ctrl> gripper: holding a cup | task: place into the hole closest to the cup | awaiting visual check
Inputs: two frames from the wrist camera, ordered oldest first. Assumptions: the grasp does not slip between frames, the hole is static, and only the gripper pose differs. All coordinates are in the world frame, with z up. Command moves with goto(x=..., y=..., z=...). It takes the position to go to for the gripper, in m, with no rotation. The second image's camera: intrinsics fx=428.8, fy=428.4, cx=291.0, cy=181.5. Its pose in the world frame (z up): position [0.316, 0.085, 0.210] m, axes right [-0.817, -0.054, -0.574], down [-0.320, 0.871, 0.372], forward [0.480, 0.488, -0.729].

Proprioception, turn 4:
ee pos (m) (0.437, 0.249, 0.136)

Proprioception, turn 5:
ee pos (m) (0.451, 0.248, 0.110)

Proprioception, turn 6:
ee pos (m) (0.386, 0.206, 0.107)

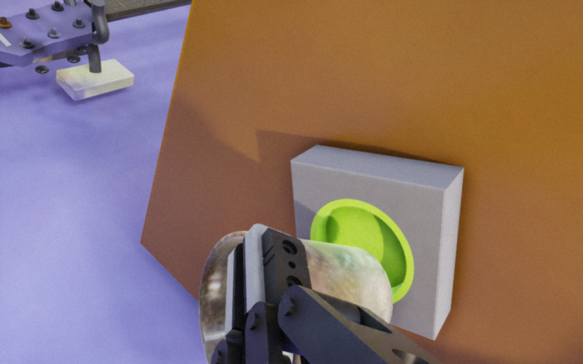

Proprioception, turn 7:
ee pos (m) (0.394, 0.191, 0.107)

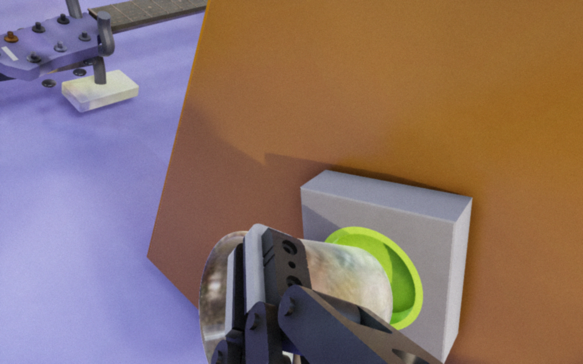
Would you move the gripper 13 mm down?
goto(x=0.394, y=0.191, z=0.094)
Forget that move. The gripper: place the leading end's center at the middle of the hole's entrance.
goto(x=0.395, y=0.192, z=0.092)
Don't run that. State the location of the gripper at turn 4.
(0.437, 0.249, 0.136)
